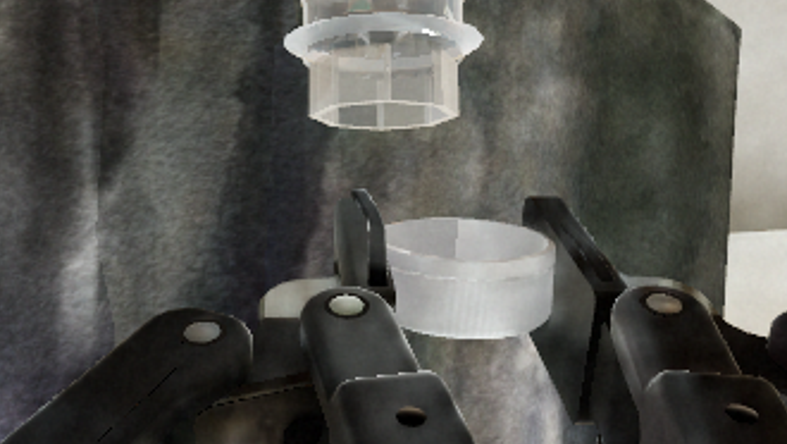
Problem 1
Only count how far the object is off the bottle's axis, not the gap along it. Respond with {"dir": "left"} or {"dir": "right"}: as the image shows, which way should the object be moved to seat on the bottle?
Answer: {"dir": "left"}
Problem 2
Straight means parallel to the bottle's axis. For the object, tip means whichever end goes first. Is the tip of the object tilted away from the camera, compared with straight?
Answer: No
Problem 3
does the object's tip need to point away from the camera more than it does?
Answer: yes
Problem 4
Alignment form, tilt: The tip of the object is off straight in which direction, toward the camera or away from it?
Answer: The tip is off straight by 18.3° toward the camera.
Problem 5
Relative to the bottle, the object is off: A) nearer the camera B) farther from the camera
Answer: B
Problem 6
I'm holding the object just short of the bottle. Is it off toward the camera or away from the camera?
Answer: It's off away from the camera.
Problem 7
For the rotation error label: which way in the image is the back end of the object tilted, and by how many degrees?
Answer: Left, 3.0°
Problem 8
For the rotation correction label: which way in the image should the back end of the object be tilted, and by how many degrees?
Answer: Right, 3.0°
